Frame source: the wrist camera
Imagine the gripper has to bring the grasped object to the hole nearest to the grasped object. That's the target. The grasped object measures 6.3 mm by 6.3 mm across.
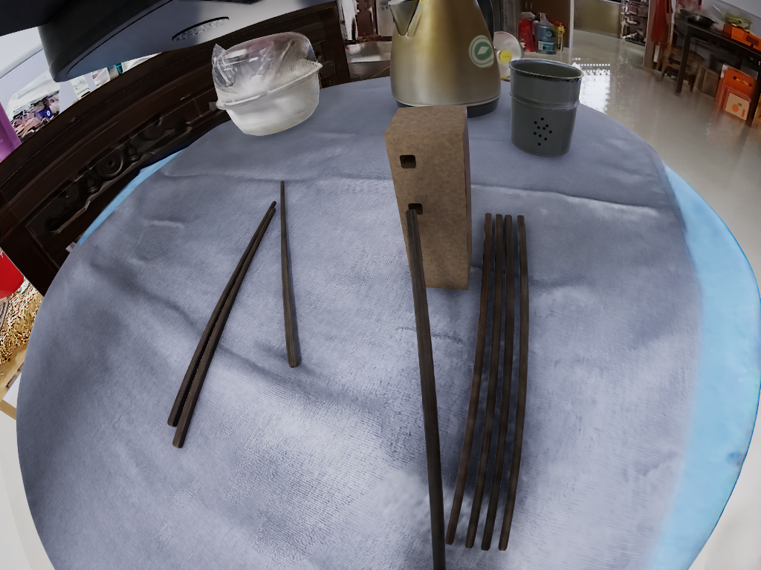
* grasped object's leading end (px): (410, 211)
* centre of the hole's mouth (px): (415, 209)
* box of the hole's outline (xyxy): [407, 203, 423, 214]
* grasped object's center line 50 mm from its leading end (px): (420, 295)
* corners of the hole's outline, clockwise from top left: (407, 203), (421, 203), (423, 214), (409, 214)
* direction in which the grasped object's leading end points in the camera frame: [-0.04, -0.89, 0.45]
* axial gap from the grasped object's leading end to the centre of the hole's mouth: 13.1 mm
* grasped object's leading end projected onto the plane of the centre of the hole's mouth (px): (414, 197)
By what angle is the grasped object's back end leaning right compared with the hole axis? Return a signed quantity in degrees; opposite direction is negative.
18
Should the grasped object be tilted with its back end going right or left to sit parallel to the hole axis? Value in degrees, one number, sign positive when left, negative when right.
18
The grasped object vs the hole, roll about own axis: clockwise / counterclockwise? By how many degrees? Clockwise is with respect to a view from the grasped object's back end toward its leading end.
Can't tell exactly from this view: somewhere between 10° clockwise and 18° counterclockwise. I'd look again from closer, or from another side.
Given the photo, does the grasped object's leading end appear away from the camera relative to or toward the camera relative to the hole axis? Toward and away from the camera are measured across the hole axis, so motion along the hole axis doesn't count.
toward
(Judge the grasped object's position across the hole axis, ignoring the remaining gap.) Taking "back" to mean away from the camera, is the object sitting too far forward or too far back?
too far forward
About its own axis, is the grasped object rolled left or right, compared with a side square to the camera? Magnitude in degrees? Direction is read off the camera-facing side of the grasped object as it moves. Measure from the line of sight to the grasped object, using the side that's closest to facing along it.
Unclear from this view: probably between 18° left and 10° right. A closer look or another angle would help.
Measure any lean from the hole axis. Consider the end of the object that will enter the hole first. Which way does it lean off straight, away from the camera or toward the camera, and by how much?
Toward the camera, 10°
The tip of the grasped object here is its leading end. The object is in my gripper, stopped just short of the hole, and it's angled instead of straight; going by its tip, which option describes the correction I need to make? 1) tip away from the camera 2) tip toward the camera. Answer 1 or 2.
1
